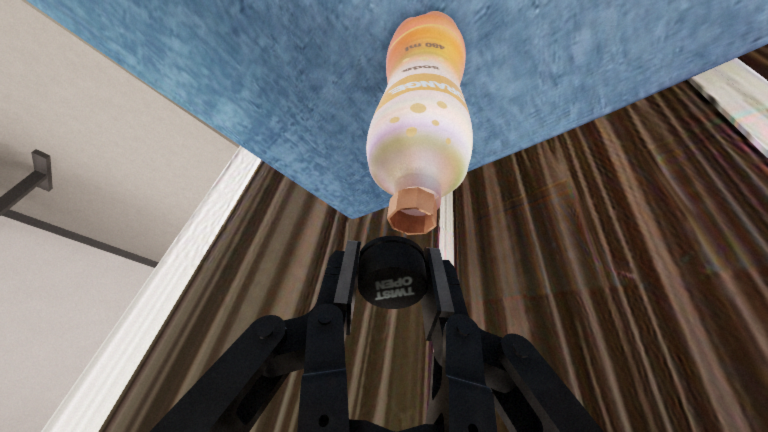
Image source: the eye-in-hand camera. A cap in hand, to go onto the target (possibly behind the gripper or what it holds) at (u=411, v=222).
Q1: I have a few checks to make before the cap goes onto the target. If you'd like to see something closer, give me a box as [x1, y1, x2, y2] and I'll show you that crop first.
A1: [340, 180, 490, 330]
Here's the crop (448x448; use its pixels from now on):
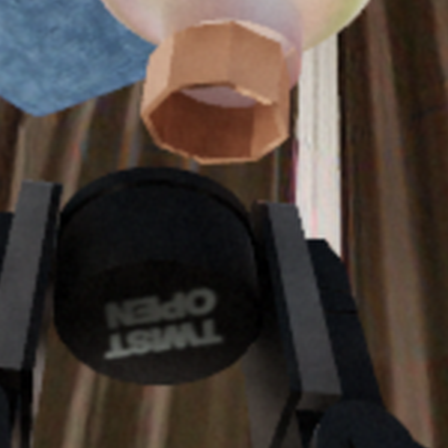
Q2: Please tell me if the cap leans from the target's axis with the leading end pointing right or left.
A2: left
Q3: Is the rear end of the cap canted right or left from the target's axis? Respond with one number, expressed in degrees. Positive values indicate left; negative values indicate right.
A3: -7
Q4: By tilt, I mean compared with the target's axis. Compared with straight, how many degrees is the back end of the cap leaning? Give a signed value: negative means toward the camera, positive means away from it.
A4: -19°
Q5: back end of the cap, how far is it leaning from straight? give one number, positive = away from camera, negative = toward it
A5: -19°
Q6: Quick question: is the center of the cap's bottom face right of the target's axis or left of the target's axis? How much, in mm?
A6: 7.8 mm left
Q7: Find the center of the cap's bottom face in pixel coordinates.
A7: (154, 241)
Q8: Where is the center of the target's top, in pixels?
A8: (213, 126)
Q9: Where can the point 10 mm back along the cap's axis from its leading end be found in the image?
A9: (154, 289)
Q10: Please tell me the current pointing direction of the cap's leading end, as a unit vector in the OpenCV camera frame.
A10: [0.02, -0.60, 0.80]
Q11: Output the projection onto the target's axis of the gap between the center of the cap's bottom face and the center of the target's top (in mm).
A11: 25.2
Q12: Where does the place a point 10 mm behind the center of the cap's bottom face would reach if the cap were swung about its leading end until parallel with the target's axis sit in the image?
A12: (146, 299)
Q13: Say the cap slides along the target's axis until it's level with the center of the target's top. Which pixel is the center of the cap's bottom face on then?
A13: (171, 116)
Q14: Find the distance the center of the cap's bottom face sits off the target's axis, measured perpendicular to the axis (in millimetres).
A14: 8.0
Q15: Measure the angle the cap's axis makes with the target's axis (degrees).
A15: 20
